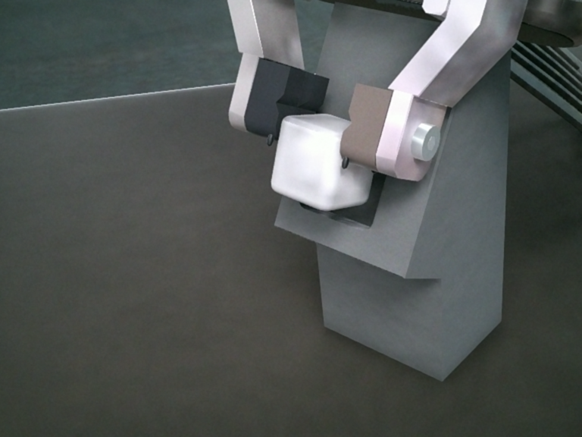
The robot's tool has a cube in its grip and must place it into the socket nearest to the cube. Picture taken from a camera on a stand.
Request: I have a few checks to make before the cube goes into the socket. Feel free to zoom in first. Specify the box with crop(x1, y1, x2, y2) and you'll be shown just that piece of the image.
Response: crop(210, 30, 480, 300)
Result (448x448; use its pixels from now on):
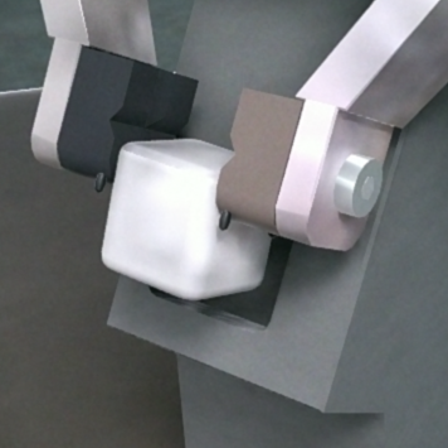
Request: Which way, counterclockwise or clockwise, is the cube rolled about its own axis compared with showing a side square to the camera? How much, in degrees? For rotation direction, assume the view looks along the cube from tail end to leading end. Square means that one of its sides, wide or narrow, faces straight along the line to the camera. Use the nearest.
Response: Clockwise, 22°
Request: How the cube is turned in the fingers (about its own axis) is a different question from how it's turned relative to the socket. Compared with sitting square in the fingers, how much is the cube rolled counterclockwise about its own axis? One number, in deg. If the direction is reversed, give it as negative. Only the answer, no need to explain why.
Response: -1
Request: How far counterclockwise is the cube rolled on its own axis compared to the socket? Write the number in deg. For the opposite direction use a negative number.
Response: -2
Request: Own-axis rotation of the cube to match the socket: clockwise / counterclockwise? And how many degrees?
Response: Counterclockwise, 2°
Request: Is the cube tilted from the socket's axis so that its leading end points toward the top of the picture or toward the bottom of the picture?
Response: Up
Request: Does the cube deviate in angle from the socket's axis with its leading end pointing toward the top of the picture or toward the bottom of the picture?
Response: Up
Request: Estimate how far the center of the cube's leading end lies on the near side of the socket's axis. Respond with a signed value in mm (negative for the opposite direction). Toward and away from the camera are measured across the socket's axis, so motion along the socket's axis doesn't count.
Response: 2
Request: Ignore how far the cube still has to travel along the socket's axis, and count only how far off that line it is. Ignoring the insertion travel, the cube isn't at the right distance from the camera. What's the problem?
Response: It's too close to the camera.
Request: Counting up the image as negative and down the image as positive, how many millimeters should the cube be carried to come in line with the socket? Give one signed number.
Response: +4 mm
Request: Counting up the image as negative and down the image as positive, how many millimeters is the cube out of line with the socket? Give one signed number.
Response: -4 mm
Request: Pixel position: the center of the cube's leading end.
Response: (230, 212)
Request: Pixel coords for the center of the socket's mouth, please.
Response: (224, 239)
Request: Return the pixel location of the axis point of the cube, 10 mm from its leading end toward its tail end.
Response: (188, 217)
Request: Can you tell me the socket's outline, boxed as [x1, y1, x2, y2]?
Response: [144, 144, 310, 337]
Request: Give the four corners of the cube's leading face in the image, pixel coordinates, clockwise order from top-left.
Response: (195, 136), (291, 168), (266, 289), (173, 253)
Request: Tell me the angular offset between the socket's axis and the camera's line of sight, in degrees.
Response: 34°
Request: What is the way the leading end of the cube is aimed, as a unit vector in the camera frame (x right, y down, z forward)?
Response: [0.64, -0.12, 0.76]
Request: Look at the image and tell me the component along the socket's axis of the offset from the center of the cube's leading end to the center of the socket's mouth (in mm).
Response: 3 mm
